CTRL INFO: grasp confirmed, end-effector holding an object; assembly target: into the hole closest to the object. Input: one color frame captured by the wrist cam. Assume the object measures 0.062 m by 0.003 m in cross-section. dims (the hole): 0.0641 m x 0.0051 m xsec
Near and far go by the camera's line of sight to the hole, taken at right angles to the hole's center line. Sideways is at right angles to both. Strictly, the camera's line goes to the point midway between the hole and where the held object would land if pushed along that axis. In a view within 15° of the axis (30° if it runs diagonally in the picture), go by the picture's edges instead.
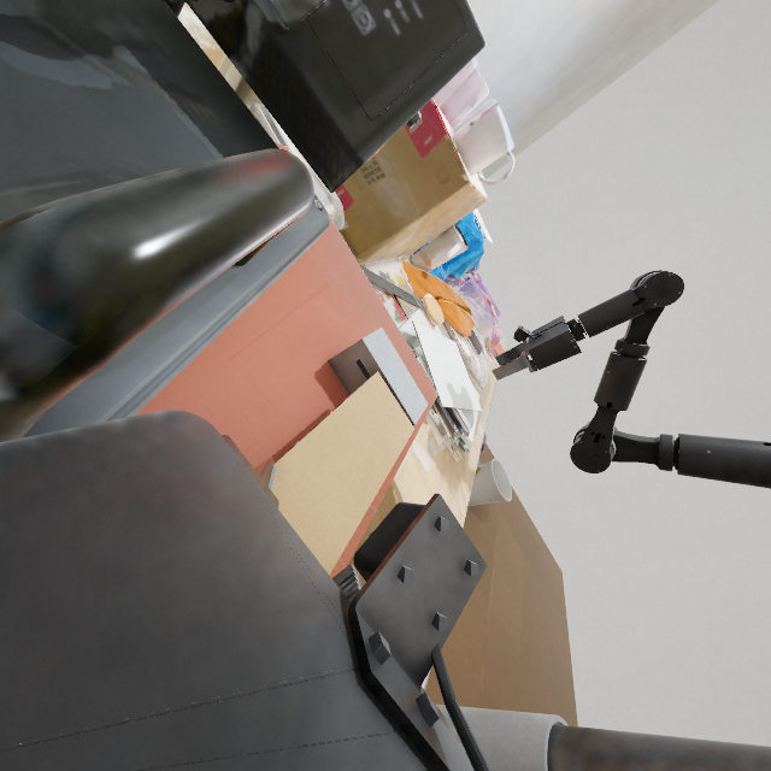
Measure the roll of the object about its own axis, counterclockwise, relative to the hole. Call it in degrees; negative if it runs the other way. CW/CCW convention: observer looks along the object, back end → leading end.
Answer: 1
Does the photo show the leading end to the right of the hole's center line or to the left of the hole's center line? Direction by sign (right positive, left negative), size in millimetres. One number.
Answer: 19.8
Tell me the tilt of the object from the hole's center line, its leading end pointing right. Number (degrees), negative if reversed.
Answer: -1
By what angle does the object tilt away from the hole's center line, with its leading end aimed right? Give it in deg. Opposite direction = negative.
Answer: -1
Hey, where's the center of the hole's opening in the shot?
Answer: (376,389)
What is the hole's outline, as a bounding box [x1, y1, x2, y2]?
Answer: [355, 359, 396, 419]
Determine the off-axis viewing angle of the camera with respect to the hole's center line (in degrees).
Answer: 33 degrees
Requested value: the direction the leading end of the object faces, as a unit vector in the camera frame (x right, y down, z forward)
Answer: [0.36, -0.37, 0.86]
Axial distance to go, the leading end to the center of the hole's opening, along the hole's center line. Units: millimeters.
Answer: 7.3 mm
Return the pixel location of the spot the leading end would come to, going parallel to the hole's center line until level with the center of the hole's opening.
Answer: (398,397)
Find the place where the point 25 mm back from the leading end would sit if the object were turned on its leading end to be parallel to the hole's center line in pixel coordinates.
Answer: (385,413)
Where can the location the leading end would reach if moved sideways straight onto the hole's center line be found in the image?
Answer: (372,392)
